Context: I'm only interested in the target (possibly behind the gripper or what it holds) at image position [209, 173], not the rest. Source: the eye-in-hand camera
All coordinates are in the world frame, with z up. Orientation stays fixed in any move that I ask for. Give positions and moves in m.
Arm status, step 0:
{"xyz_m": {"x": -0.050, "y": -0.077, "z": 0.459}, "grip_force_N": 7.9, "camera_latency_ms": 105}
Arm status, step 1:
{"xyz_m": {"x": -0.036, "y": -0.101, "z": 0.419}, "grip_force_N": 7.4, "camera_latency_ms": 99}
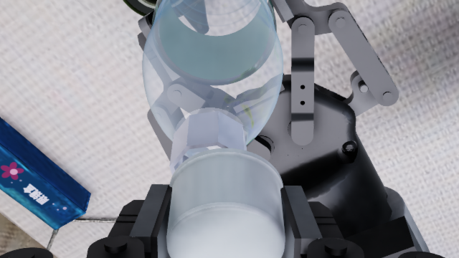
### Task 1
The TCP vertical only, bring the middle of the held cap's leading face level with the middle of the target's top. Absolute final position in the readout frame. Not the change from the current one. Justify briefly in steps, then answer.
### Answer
Now at {"x": -0.036, "y": -0.101, "z": 0.419}
Move by {"x": 0.000, "y": 0.000, "z": -0.018}
x: -0.036 + 0.000 = -0.036
y: -0.101 + 0.000 = -0.101
z: 0.419 - 0.018 = 0.401
Answer: {"x": -0.036, "y": -0.101, "z": 0.401}

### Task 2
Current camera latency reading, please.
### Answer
99 ms

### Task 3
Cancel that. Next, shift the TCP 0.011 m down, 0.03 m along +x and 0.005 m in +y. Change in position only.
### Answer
{"x": 0.030, "y": 0.005, "z": -0.011}
